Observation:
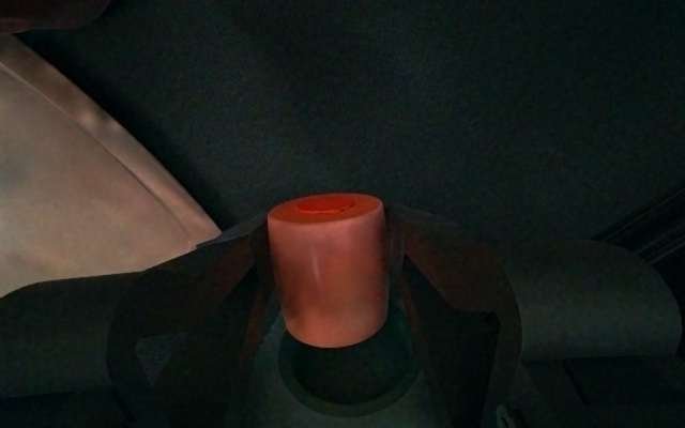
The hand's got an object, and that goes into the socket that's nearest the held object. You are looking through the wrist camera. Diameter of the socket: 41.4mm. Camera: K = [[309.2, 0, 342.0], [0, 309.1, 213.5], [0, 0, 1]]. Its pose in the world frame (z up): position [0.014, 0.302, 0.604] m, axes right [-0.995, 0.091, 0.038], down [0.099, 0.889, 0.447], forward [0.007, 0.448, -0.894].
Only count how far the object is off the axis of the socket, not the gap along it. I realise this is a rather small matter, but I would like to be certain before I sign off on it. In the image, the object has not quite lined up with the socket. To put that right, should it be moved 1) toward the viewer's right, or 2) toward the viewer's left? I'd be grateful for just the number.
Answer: 1
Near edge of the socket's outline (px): (358, 403)
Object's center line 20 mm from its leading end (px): (331, 262)

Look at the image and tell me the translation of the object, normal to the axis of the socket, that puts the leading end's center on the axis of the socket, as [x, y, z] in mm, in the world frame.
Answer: [-3.7, 0.0, 8.4]
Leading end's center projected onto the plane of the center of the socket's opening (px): (338, 325)
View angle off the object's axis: 56°

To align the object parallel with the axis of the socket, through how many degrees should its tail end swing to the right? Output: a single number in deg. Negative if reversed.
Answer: -1

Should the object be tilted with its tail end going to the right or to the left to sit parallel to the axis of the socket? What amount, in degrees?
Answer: 1° left
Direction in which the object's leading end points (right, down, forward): [0.08, 0.96, 0.28]

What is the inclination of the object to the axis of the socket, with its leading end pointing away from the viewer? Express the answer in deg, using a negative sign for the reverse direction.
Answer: -10

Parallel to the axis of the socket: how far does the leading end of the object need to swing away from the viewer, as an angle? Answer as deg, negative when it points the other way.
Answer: +10

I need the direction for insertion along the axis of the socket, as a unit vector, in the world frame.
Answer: [0.00, 1.00, 0.00]

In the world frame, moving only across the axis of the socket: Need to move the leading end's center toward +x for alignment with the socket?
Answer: No

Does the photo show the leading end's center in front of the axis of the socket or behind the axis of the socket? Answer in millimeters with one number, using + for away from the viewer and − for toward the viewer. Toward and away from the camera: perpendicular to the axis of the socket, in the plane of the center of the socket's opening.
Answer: +8.6

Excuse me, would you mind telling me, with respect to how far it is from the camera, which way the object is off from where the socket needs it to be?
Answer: Too far from the camera
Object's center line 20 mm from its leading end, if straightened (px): (330, 267)
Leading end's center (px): (336, 313)
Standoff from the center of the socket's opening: 5.9 mm
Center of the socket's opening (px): (349, 343)
